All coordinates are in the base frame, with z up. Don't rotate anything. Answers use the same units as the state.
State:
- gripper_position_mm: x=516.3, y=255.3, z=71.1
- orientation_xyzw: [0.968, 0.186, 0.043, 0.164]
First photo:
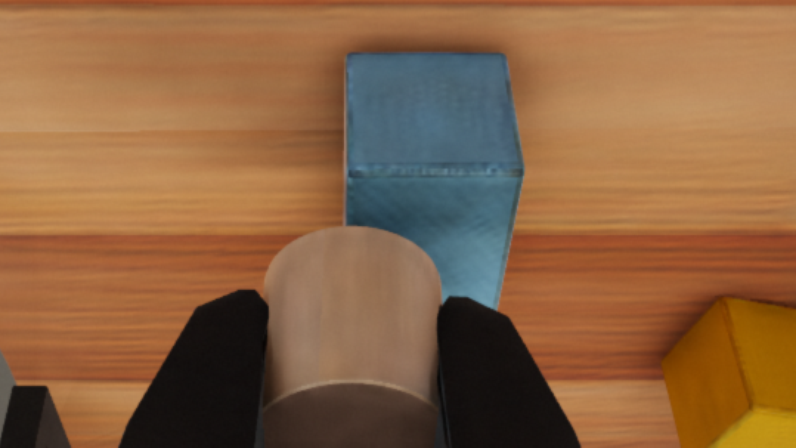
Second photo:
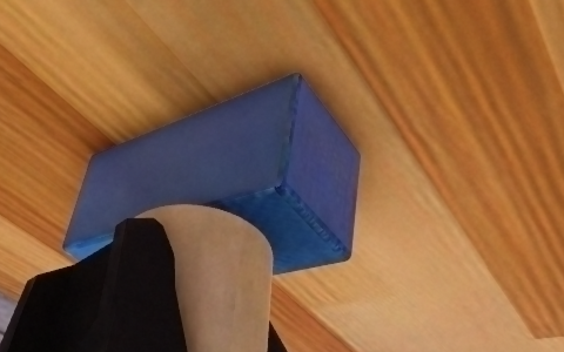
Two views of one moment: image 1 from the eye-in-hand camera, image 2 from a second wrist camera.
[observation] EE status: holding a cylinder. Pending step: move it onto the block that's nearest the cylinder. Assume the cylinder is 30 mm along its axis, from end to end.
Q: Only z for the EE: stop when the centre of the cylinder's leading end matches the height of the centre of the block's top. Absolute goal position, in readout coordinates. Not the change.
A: x=516.3, y=255.3, z=62.1
